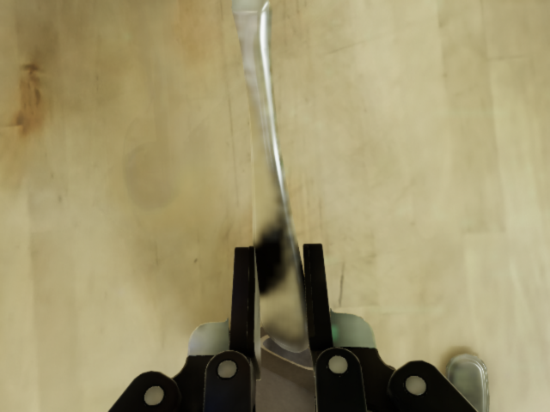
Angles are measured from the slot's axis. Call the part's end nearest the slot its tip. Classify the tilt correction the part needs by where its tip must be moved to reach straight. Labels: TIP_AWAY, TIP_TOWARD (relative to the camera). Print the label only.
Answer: TIP_TOWARD
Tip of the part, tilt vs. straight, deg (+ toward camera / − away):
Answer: -14.0°
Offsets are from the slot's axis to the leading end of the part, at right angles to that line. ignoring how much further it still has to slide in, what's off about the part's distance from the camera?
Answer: it's too close
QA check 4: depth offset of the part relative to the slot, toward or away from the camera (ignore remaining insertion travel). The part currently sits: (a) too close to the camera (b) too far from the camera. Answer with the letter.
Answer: a
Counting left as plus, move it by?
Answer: -2.2 mm
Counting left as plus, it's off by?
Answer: 2.2 mm
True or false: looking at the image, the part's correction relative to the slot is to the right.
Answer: True
